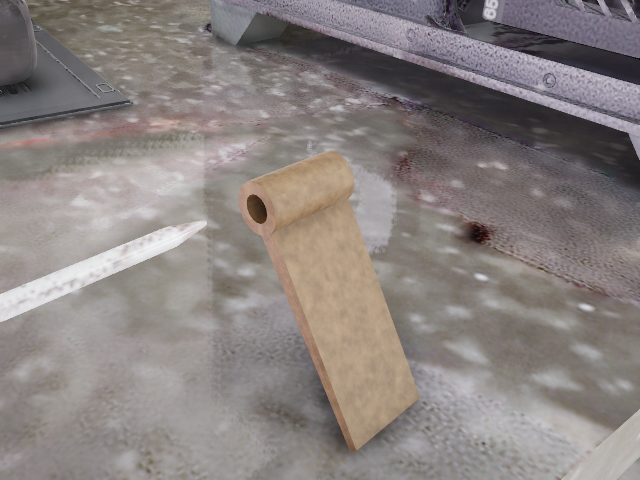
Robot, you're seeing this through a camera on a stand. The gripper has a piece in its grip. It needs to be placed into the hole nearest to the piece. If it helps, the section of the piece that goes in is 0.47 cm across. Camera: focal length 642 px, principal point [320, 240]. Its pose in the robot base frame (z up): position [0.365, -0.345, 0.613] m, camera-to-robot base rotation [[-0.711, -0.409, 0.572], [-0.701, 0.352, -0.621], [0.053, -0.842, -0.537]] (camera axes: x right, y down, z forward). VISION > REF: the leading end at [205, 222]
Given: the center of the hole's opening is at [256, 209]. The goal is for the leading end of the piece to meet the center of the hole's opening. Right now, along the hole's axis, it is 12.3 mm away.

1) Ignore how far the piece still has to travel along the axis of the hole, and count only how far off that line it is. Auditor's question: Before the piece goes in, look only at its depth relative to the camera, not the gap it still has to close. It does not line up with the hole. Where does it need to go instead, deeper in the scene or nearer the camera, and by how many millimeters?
Nearer the camera, 3 mm
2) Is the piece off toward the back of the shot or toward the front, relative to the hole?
Toward the back
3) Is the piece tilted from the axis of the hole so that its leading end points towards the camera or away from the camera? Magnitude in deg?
1° towards
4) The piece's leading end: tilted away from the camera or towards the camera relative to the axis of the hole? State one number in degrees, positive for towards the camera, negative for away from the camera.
+1
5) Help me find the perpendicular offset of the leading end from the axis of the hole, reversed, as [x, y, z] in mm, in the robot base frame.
[-3.4, 0.0, 0.4]
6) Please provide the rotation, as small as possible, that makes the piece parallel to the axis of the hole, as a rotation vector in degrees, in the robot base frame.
[1, 0, 1]
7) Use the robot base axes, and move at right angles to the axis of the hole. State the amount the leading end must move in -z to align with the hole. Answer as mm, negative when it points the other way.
0
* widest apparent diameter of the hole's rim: 31 px
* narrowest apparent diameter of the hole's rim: 18 px
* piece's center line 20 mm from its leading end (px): [125, 255]
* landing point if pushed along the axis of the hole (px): [247, 205]
